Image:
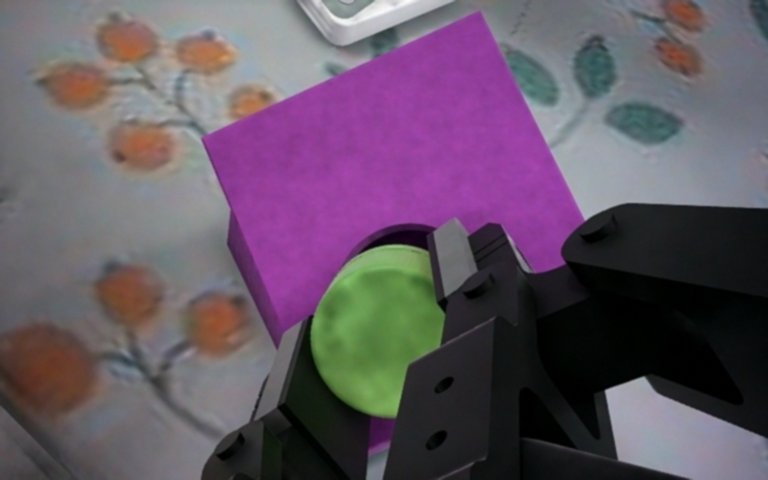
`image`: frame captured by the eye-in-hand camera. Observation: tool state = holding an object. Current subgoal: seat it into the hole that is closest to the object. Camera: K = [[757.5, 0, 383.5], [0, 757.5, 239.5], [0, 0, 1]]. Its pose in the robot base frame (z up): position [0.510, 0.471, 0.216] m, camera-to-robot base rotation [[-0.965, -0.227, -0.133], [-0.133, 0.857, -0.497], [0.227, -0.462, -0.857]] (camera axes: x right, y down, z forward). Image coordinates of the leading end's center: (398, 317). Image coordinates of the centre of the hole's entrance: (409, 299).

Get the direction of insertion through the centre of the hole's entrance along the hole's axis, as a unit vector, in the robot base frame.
[-0.23, -0.39, -0.89]

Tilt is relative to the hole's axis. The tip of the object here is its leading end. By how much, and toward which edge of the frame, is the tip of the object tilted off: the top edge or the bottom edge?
19° toward the top edge

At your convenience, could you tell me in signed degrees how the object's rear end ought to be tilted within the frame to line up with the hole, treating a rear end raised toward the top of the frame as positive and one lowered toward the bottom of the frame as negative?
+19°

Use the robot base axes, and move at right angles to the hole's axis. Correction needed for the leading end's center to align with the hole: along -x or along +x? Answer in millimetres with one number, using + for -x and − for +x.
0.8

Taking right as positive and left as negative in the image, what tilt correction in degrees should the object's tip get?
-2°

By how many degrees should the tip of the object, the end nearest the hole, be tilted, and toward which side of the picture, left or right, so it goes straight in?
2° to the left

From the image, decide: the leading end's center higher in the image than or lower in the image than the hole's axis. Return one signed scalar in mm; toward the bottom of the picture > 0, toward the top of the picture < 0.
4.5

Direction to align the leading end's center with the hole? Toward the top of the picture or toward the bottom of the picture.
Up

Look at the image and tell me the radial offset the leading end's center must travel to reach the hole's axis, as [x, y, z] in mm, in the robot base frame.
[-0.8, -4.3, 2.1]

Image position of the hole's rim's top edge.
(409, 223)

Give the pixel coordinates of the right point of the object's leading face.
(473, 318)

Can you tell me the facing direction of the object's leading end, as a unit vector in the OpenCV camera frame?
[0.11, -0.19, 0.98]

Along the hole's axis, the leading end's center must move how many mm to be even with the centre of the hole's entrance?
Hard to tell from nearly end-on: probably 1 to 18 mm. A look from the side would settle it.

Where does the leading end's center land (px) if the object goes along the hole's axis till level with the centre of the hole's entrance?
(401, 319)
